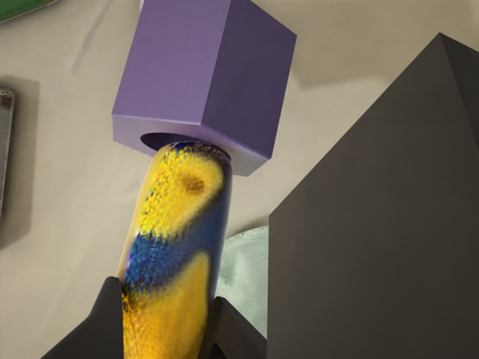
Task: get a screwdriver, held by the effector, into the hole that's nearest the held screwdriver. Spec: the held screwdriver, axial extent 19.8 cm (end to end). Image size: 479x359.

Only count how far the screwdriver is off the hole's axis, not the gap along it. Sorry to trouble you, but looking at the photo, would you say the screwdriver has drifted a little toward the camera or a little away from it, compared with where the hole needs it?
toward
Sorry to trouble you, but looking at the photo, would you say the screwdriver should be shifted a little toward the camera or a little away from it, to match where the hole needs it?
away
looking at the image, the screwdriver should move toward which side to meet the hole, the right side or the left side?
the left side
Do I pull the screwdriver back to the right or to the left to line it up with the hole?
left
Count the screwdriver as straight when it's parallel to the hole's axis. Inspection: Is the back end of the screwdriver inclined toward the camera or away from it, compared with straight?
The back end is inclined 11° toward the camera.
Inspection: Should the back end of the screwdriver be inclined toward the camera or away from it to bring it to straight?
The back end should be inclined 11° away from the camera.
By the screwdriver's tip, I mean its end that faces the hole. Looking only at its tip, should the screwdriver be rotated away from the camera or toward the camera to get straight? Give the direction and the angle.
Toward the camera, 11°
